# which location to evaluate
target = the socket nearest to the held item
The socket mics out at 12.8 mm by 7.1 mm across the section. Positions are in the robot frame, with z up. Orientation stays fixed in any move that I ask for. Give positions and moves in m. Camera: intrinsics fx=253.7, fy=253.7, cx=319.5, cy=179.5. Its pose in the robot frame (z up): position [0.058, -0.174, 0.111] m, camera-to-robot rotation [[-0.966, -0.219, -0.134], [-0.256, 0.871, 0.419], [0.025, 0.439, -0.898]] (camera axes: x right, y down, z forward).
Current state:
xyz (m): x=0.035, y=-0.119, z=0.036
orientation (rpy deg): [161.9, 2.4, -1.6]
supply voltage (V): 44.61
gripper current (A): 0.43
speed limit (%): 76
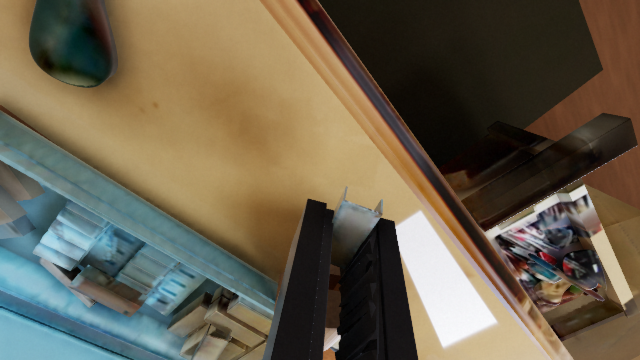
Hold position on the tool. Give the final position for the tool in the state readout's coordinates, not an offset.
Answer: x=0.035, y=-0.119, z=0.036
